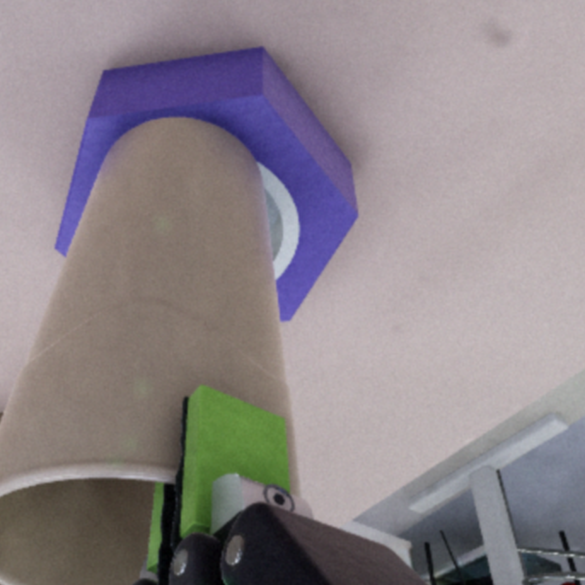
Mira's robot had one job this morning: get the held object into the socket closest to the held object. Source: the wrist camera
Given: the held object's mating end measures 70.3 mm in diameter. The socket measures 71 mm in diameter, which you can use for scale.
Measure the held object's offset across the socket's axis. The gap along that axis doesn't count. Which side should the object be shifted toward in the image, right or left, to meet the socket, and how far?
Right, 9.9 mm
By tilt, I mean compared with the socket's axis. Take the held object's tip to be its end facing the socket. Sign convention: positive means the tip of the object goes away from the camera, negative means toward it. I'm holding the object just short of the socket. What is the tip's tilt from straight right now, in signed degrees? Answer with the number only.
-2
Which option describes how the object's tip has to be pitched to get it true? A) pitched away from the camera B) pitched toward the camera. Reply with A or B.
A
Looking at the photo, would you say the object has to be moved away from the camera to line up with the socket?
Yes
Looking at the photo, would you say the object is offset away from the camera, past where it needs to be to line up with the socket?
No
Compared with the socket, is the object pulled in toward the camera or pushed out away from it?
Pulled in
